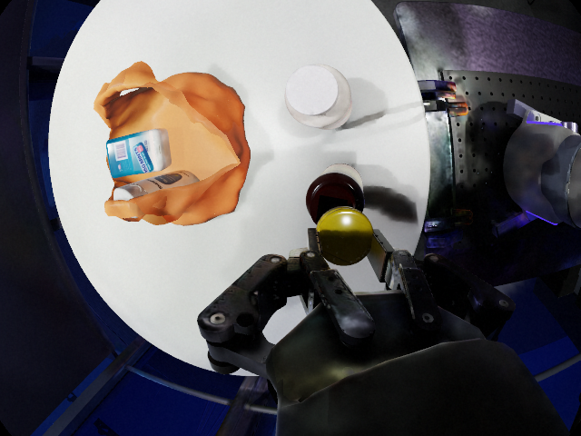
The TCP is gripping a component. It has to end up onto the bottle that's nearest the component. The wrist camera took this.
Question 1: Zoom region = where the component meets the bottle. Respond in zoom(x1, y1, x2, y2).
zoom(260, 140, 410, 290)
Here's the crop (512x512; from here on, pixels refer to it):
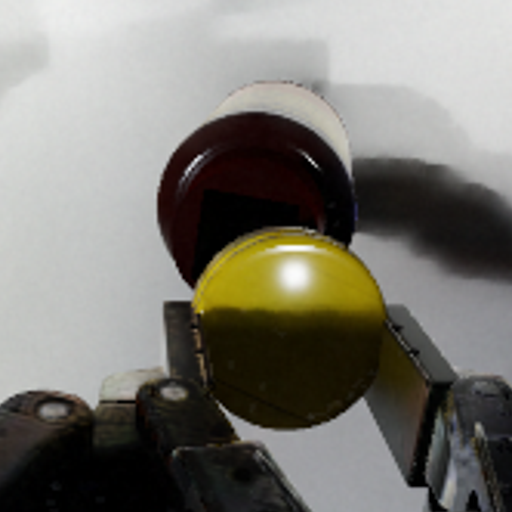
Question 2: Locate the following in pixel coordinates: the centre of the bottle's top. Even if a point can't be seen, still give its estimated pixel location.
(244, 243)
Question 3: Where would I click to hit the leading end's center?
(282, 319)
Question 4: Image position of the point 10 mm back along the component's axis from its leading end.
(289, 331)
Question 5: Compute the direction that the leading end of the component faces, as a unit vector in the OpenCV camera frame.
[0.07, -0.17, 0.98]
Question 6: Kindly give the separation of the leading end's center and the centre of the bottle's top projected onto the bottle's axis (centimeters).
0.8
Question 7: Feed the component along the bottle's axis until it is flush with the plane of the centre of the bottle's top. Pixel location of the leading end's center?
(284, 306)
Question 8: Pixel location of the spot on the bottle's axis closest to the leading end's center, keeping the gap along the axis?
(240, 253)
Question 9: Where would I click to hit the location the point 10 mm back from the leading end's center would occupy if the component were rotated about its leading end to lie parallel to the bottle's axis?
(279, 338)
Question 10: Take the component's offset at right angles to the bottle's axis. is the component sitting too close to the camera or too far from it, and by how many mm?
too far from the camera, 12 mm
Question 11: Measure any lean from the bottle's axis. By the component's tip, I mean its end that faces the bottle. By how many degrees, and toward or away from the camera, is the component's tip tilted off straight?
11 degrees, away from the camera.
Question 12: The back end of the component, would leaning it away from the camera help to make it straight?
Yes
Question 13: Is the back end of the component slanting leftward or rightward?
It slants rightward.
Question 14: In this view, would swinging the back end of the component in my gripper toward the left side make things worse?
No
